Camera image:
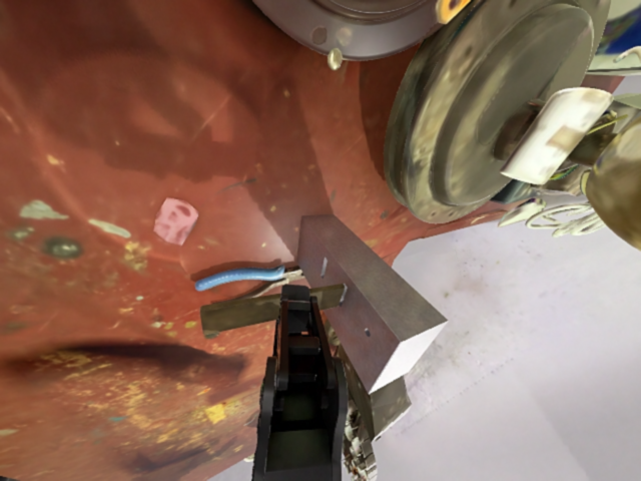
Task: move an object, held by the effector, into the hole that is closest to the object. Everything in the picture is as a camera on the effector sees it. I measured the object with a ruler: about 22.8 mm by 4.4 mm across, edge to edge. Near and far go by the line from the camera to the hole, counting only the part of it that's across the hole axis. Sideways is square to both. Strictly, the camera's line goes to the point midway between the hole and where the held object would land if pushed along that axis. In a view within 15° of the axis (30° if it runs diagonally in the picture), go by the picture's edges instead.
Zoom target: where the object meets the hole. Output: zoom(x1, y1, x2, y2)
zoom(220, 230, 370, 380)
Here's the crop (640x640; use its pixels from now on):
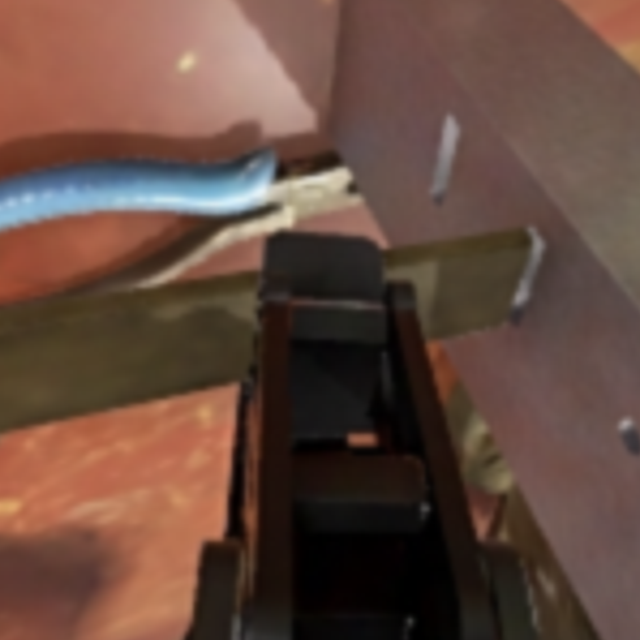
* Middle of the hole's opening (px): (522,278)
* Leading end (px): (516,277)
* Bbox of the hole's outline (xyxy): [503, 222, 544, 331]
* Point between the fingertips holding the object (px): (304,306)
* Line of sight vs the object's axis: 60.2 degrees
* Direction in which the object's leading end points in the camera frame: [0.90, -0.04, 0.44]
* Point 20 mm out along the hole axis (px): (429,303)
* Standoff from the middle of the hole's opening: 3.1 mm
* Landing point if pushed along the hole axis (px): (530,273)
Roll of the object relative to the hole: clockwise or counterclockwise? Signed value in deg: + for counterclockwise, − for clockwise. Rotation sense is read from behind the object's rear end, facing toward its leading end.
0.4
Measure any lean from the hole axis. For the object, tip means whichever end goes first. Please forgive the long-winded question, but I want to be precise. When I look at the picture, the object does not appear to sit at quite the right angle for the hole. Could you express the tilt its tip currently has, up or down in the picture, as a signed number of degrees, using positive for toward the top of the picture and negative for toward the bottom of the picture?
-3.7°
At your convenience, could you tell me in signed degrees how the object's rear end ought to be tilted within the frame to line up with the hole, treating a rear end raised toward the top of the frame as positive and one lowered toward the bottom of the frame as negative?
-3.7°
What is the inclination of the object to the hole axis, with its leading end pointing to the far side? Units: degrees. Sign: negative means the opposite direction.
1.5
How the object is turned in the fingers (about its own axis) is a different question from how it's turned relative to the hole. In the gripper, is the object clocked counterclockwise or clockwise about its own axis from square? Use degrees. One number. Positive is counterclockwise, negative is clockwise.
-0.9
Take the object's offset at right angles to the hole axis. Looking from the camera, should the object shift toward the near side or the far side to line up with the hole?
Far side
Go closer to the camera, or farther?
Farther.
